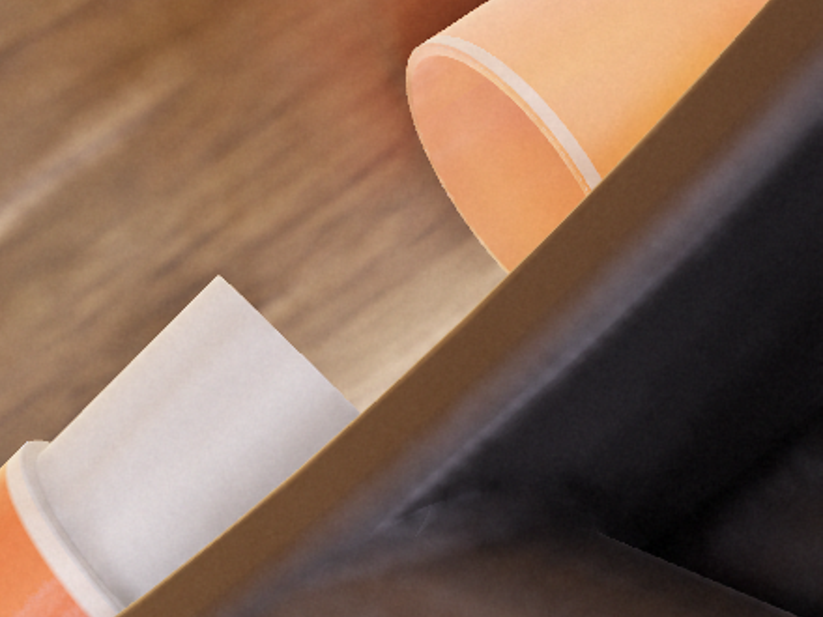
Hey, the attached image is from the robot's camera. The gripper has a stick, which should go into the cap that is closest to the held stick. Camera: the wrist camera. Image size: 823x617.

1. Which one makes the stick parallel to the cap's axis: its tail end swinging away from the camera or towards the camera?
Towards
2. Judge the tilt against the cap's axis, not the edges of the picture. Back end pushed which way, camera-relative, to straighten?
Toward the camera.
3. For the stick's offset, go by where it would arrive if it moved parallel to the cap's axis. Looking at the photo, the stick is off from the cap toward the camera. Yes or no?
Yes
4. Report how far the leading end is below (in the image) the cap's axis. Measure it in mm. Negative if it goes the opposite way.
+5.3
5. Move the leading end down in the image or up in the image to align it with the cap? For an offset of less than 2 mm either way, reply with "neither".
Up
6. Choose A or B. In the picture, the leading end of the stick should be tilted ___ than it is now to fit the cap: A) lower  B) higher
A
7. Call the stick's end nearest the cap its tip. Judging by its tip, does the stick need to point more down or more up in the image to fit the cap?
down
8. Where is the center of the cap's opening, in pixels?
(507, 194)
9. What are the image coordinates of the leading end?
(339, 394)
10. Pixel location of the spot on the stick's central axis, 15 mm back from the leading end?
(190, 543)
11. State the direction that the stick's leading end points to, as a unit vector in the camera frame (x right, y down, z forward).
[0.70, -0.71, -0.02]
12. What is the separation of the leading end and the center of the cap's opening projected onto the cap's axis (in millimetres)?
20.9
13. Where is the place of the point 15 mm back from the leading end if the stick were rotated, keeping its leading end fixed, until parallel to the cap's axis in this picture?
(162, 514)
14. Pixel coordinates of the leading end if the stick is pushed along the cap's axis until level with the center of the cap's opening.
(578, 230)
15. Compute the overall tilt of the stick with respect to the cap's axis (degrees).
12
